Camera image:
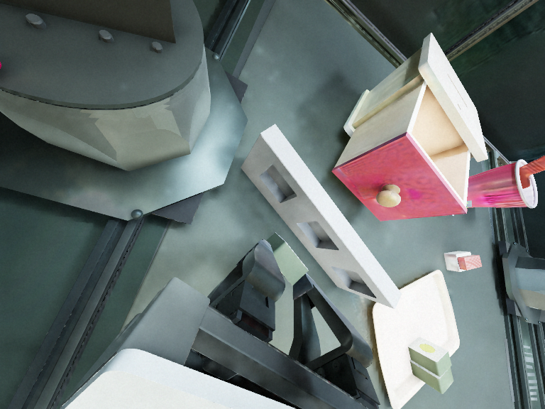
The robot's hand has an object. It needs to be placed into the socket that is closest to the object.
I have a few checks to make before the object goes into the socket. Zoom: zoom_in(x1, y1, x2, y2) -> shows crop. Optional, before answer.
zoom_in(260, 180, 360, 280)
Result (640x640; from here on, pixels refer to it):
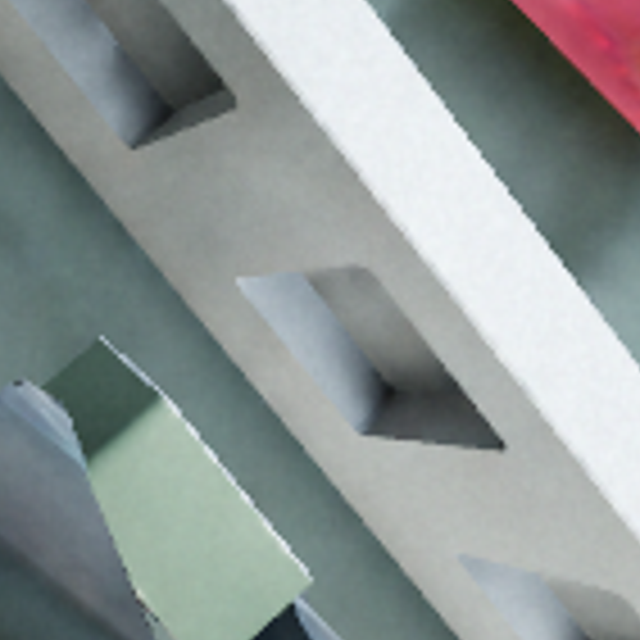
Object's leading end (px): (199, 448)
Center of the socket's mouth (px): (361, 359)
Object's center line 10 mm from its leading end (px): (151, 491)
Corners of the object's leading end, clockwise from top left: (98, 331), (166, 395), (319, 586), (224, 488)
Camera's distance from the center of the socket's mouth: 19.4 cm
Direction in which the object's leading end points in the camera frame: [0.76, -0.63, 0.14]
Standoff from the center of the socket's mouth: 34.7 mm
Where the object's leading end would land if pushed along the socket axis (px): (327, 300)
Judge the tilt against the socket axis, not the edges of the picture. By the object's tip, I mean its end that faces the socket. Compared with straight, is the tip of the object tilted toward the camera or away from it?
The tip is tilted 14° toward the camera.
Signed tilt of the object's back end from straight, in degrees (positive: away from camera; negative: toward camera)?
+14°
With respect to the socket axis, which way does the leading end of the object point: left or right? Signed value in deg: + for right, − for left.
+8
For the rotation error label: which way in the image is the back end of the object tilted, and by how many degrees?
Left, 8°
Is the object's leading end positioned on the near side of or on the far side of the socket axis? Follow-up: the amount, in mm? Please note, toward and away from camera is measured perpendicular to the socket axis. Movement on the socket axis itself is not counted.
9.1 mm to the near side
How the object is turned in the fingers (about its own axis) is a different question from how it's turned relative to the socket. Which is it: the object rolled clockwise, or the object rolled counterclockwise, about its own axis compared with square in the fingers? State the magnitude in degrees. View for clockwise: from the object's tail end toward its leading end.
1 degree clockwise
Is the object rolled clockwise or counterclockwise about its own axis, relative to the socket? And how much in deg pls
5 degrees clockwise
